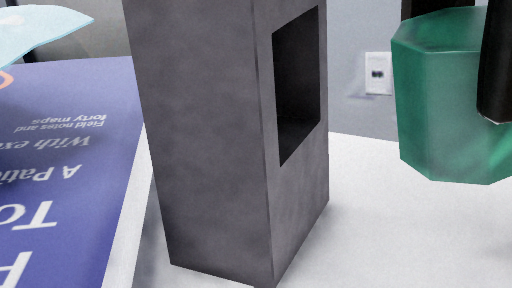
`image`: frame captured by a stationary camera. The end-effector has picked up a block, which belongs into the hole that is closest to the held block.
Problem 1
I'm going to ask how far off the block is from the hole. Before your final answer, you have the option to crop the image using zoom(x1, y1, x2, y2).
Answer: zoom(232, 0, 512, 280)
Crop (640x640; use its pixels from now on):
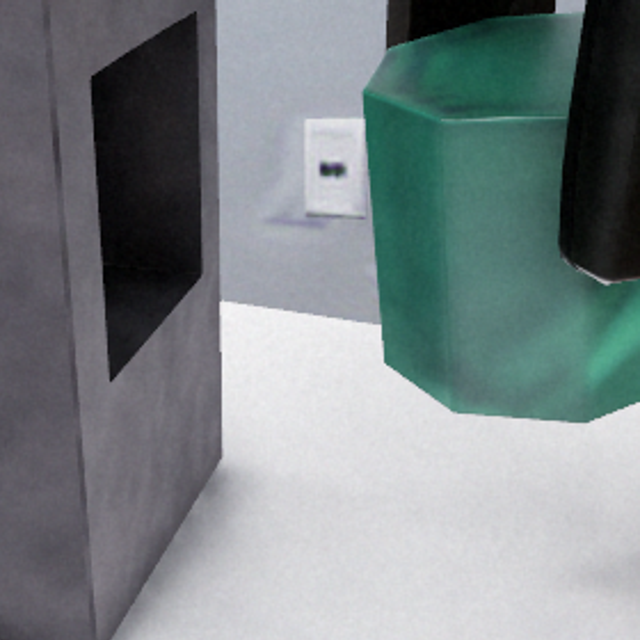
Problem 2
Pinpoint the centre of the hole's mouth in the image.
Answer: [154, 190]
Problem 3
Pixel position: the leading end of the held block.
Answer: [385, 210]
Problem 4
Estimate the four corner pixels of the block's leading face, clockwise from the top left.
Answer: [389, 43], [407, 306], [381, 371], [358, 92]
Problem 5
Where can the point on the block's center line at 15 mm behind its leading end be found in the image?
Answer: [502, 210]
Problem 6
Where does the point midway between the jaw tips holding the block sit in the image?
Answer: [542, 211]
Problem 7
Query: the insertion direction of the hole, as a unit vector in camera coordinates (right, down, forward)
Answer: [-0.90, -0.12, 0.41]
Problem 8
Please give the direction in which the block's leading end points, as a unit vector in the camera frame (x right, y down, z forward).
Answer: [-0.88, -0.05, 0.47]
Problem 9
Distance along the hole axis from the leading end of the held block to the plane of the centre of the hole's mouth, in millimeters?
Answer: 32.2 mm
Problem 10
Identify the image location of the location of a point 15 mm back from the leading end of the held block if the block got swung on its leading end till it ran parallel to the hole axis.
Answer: [502, 219]
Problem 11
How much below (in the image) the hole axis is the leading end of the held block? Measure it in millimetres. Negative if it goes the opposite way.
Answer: 0.2
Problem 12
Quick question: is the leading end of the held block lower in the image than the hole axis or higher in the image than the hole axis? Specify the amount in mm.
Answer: Lower, 0.2 mm
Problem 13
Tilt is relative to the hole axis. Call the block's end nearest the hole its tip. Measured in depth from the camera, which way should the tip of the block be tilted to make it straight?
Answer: Toward the camera
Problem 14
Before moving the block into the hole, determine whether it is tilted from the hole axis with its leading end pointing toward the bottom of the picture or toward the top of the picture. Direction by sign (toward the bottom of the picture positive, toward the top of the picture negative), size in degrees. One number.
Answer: 5
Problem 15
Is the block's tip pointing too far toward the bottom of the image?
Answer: Yes
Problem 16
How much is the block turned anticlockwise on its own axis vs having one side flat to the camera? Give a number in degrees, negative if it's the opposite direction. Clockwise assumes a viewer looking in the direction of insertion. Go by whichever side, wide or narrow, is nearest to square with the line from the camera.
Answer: 26
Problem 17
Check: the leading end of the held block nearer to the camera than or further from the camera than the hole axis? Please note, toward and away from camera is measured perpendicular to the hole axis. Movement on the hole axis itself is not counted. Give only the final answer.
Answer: Further
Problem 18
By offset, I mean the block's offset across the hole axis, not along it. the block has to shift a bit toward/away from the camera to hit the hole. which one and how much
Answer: toward, 3.2 mm
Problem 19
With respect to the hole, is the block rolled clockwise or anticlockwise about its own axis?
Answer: Anticlockwise
